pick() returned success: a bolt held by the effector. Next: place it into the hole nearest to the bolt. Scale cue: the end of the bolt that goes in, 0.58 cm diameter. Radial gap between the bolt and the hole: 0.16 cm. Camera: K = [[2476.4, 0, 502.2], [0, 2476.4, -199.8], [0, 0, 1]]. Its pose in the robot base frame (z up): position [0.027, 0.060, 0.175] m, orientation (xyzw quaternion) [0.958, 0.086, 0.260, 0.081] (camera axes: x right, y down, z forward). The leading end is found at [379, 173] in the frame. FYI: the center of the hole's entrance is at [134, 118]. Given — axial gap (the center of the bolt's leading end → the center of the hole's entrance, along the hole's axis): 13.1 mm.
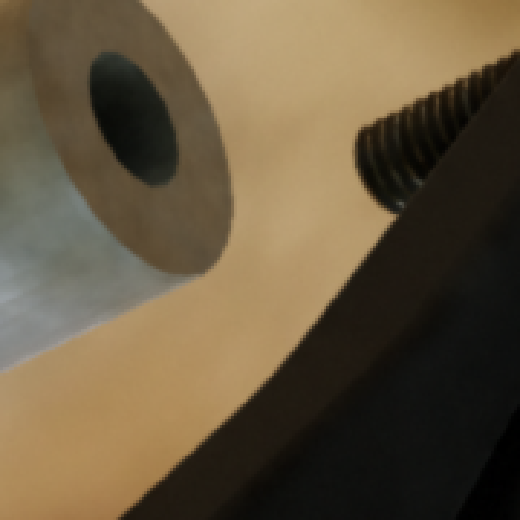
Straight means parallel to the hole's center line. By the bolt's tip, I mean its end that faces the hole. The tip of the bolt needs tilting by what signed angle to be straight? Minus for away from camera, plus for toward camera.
+3.8°

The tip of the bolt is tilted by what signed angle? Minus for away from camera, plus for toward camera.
-3.8°

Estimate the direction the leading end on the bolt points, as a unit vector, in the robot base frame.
[-0.46, -0.65, -0.61]
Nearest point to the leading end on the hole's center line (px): [308, 30]
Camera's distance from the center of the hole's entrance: 15.6 cm
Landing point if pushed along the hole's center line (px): [202, 258]
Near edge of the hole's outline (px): [101, 132]

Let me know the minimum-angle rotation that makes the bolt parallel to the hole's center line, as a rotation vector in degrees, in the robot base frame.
[-1, 3, -2]
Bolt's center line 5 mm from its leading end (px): [446, 139]
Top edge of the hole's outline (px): [102, 52]
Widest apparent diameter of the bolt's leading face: 97 px
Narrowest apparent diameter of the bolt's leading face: 44 px
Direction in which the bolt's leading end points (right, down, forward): [-0.82, 0.45, 0.35]
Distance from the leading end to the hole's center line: 9.5 mm
